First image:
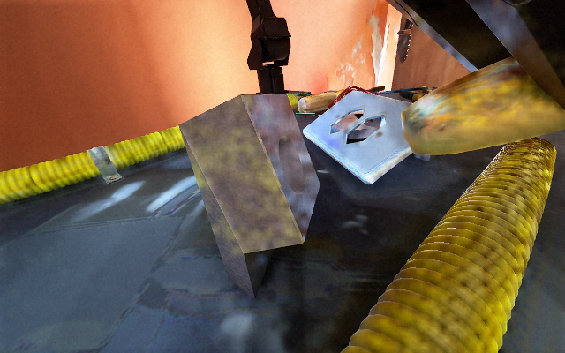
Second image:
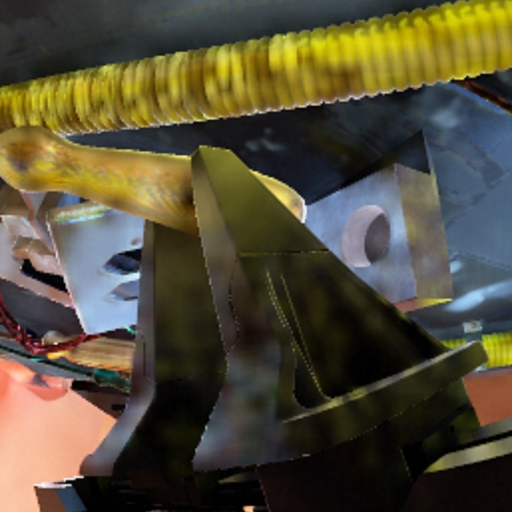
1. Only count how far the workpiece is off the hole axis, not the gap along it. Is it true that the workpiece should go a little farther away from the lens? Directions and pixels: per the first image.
Yes

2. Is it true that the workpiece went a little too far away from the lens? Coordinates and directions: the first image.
No

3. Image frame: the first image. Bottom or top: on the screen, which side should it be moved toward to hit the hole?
top

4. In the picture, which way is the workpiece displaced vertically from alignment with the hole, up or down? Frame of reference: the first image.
Down
